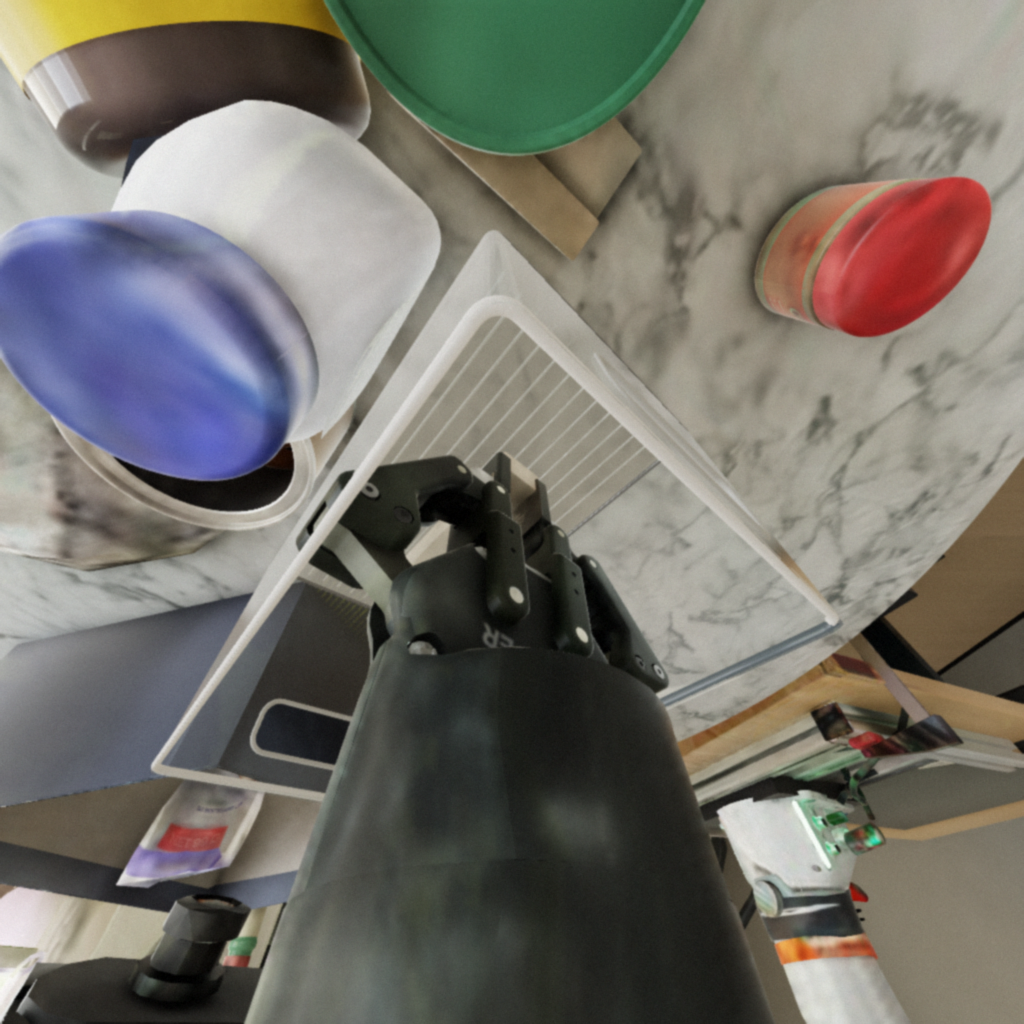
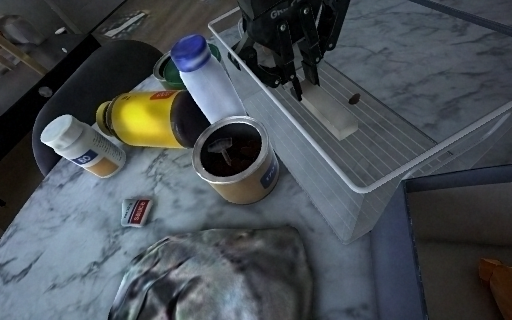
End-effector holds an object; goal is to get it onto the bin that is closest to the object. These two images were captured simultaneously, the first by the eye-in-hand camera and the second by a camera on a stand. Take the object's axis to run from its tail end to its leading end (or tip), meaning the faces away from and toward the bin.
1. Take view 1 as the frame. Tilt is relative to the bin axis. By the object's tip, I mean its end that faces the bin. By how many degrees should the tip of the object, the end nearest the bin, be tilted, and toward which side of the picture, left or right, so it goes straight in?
3° to the left
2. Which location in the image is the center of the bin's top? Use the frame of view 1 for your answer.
[458, 507]
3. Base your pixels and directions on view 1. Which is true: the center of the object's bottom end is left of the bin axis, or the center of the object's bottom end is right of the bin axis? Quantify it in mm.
Right, 5.9 mm
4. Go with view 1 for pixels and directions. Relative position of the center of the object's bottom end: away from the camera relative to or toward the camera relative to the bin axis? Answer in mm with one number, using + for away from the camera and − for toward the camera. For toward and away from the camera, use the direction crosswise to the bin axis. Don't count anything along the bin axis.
-7.5
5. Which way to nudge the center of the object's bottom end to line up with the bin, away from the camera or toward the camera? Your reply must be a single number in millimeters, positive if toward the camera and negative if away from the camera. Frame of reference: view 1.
-7.5
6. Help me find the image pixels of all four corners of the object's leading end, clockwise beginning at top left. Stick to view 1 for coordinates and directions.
[505, 450], [538, 476], [436, 574], [405, 555]
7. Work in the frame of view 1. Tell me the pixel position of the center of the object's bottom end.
[467, 519]
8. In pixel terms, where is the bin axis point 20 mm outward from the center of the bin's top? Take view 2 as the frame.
[327, 116]
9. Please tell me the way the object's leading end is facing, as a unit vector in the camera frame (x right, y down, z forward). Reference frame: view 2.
[0.35, 0.49, 0.80]
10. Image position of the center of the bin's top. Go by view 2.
[327, 126]
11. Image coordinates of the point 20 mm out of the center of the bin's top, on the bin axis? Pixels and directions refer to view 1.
[456, 528]
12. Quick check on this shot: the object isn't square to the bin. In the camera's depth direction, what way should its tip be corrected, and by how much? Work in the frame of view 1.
Toward the camera, 4°
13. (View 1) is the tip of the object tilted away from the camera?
yes
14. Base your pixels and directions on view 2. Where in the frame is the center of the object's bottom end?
[323, 111]
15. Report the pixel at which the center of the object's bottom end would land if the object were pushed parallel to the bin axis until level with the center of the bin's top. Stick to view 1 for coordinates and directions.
[468, 498]
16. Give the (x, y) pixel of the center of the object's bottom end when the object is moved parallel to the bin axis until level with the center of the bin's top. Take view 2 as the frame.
[324, 121]
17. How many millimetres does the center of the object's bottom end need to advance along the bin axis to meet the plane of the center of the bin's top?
19.4 mm
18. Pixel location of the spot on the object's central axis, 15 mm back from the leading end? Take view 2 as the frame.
[322, 103]
